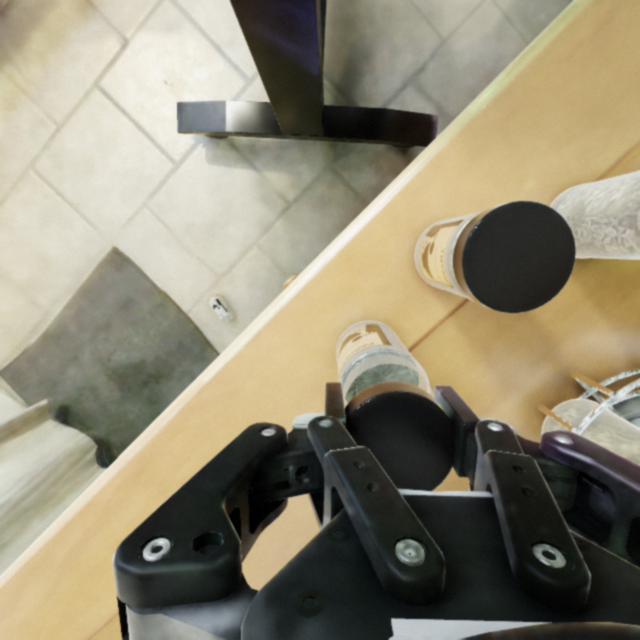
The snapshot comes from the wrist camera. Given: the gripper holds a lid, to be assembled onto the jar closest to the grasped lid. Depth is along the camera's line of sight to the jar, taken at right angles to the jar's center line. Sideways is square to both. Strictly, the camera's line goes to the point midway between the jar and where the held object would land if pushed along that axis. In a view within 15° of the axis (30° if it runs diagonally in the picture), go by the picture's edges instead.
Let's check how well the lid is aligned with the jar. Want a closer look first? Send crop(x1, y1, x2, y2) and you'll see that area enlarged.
crop(310, 320, 500, 510)
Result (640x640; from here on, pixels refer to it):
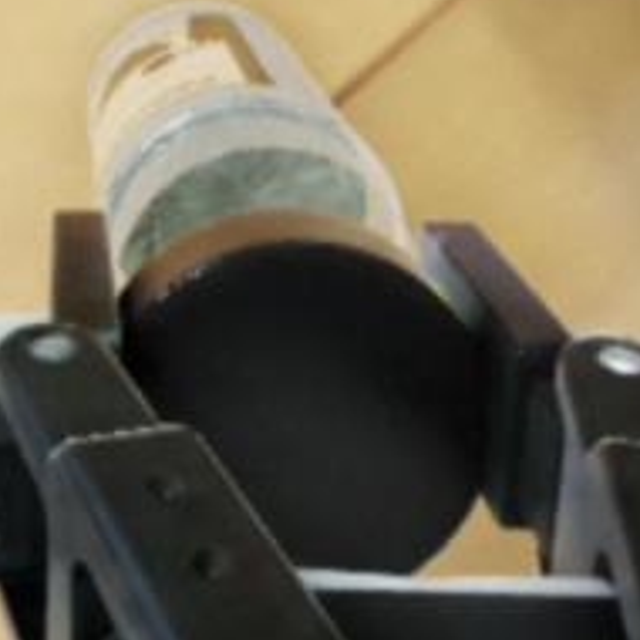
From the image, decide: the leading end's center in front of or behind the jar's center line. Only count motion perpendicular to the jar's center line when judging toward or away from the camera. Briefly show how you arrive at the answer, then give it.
Leading end at (277, 382), jar at (251, 251)
Gap along the axis ≈ 26.3 mm
Pushed straight on, it lands at (246, 290)
Its miss has a component of 36.1 px away from the viewer
Scale that way ≈ 6.63 px/mm
Offset = 36.1 / 6.63 = 5.4 mm
Answer: Behind
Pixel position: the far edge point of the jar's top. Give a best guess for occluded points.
(298, 385)
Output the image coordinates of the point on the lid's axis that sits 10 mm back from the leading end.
(291, 422)
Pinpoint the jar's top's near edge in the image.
(201, 110)
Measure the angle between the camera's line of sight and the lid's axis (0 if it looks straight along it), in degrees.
27
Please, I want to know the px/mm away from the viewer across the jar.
6.7
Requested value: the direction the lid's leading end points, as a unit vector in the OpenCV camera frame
[0.03, -0.15, 0.99]
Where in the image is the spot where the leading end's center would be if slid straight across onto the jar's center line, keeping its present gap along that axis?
(283, 336)
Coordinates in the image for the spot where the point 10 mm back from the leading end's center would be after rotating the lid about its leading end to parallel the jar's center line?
(292, 426)
